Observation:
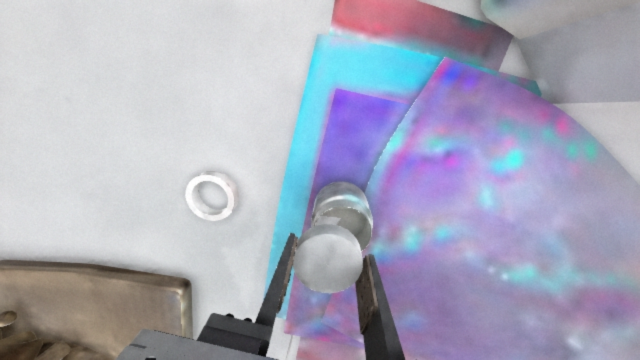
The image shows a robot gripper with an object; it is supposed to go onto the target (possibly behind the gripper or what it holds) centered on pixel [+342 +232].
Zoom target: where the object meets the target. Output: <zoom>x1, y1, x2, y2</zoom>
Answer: <zoom>250, 170, 400, 320</zoom>
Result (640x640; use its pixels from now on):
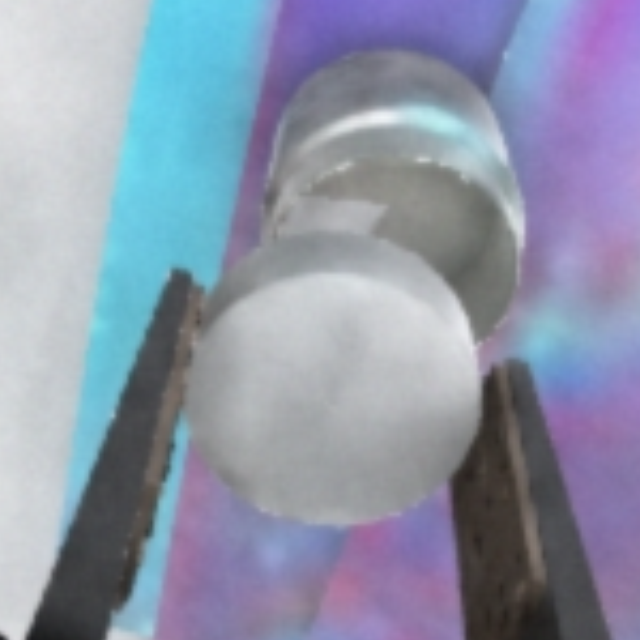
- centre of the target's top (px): (393, 268)
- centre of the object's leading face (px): (331, 352)
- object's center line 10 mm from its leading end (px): (331, 387)
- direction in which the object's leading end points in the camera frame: [0.03, -0.32, 0.95]
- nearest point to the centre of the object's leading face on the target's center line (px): (394, 286)
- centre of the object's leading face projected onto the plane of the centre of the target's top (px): (332, 333)
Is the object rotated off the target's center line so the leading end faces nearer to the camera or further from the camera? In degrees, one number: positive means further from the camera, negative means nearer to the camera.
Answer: -0.7
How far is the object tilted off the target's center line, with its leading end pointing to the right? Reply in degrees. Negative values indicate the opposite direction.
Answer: -1.2
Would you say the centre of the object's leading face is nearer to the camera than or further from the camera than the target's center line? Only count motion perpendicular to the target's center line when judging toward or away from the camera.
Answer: further
